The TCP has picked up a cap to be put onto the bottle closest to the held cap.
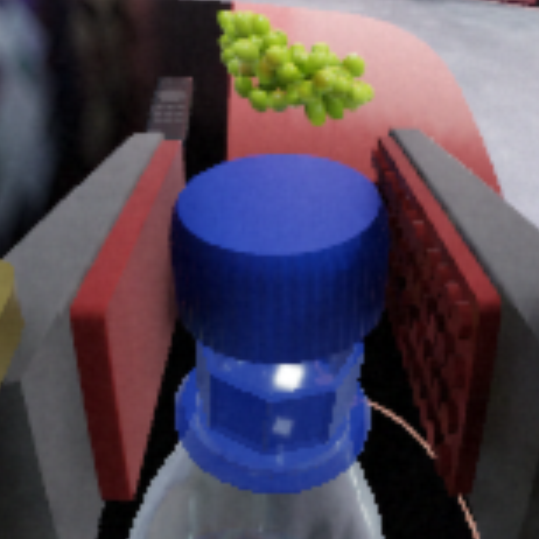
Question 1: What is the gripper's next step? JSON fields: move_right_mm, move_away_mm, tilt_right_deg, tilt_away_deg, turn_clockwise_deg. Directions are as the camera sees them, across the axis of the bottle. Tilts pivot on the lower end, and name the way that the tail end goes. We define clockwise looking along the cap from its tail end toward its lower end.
{"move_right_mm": 0.6, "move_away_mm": -2.9, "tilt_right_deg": 5, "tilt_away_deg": -3, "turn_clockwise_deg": 0}
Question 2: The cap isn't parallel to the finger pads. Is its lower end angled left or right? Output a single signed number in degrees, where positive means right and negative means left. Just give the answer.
1
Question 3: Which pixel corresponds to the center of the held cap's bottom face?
(280, 294)
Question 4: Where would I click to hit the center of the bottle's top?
(280, 338)
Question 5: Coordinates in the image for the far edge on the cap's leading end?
(286, 237)
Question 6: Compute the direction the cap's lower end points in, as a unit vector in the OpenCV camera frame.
[0.04, 0.89, 0.46]
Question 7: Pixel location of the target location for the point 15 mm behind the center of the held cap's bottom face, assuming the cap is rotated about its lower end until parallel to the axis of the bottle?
(288, 208)
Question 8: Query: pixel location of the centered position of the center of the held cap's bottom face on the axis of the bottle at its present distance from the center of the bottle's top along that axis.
(283, 307)
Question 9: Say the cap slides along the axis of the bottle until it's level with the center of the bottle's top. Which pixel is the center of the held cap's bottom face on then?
(277, 325)
